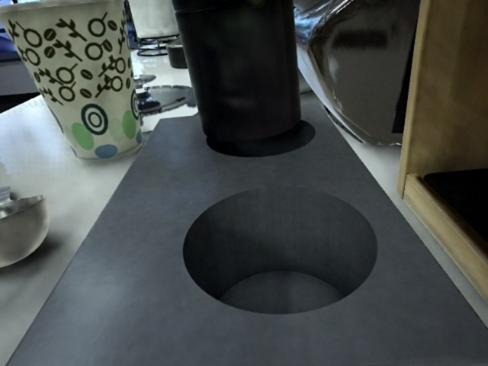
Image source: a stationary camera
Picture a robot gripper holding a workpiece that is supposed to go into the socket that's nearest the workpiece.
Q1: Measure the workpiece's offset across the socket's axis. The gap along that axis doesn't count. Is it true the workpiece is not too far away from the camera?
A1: No

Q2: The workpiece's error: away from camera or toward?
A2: Away from the camera.

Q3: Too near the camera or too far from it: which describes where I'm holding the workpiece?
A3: Too far from it.

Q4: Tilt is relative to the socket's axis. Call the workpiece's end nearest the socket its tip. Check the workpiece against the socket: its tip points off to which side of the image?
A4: Right

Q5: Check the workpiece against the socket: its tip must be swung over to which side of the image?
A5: Left

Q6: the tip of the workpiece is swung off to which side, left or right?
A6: right

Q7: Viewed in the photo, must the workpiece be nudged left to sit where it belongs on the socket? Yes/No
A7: No

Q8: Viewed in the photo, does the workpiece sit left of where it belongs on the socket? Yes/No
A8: Yes

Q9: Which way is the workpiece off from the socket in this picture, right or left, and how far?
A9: Left, 3 mm
